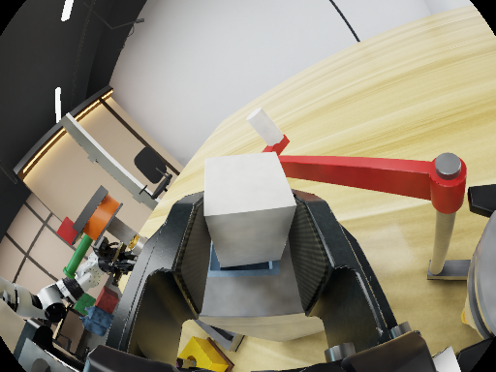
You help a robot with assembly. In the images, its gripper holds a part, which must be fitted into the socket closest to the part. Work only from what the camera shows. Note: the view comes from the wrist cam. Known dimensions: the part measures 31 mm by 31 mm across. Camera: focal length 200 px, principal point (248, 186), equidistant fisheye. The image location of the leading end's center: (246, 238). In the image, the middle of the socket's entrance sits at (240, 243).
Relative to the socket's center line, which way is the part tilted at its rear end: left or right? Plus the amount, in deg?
3° right

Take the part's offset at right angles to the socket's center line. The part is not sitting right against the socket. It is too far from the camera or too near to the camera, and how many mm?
Too far from the camera, by 1.3 mm.

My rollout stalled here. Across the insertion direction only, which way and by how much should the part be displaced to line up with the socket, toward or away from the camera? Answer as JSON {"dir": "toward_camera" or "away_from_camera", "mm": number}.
{"dir": "toward_camera", "mm": 1.3}

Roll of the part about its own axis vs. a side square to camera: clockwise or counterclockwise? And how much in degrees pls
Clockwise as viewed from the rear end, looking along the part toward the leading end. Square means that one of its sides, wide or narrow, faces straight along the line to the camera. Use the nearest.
7° counterclockwise

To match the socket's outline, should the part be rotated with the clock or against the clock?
with

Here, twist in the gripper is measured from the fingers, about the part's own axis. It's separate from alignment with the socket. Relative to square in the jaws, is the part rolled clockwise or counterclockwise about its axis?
counterclockwise

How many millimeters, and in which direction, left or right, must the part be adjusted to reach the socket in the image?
3.7 mm, left

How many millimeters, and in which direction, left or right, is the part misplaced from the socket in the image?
3.7 mm, right

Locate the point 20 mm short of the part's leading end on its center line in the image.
(246, 217)

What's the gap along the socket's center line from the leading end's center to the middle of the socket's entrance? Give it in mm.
2.5 mm

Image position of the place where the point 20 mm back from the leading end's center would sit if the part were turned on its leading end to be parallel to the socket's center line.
(244, 216)

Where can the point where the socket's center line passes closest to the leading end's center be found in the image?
(240, 241)

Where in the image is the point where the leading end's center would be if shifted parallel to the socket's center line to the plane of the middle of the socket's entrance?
(247, 240)

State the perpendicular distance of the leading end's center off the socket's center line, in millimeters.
3.9
